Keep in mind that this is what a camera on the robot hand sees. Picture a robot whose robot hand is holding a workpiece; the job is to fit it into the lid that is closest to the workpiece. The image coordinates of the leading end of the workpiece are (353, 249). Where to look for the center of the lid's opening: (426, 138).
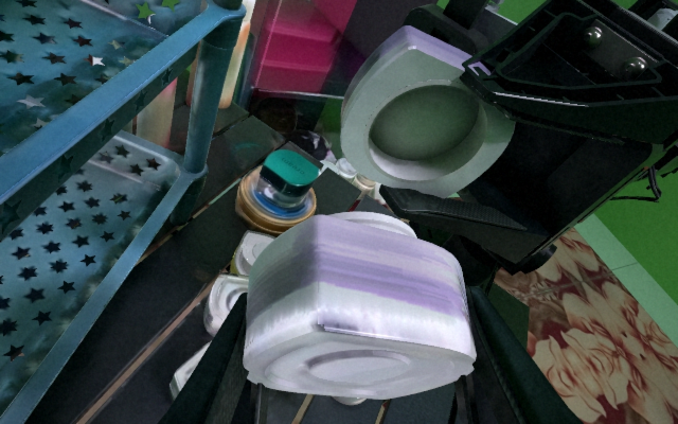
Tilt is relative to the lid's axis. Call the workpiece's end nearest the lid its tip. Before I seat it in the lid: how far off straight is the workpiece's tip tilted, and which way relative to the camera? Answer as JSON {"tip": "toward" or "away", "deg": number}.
{"tip": "toward", "deg": 6}
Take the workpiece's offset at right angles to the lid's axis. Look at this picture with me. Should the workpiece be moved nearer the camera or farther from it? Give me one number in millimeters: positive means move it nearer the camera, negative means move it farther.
+4.8 mm
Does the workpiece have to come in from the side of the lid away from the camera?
Yes
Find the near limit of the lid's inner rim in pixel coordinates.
(424, 85)
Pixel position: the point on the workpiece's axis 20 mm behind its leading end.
(357, 318)
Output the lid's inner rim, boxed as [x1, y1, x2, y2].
[368, 85, 487, 181]
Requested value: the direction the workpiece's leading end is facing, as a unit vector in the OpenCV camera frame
[-0.02, -0.81, 0.59]
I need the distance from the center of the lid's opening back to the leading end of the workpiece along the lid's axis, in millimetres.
36.8 mm
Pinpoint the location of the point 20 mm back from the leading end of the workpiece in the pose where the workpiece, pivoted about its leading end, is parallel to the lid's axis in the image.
(356, 314)
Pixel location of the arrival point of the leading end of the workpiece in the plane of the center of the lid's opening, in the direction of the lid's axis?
(349, 162)
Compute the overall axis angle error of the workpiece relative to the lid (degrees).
6°
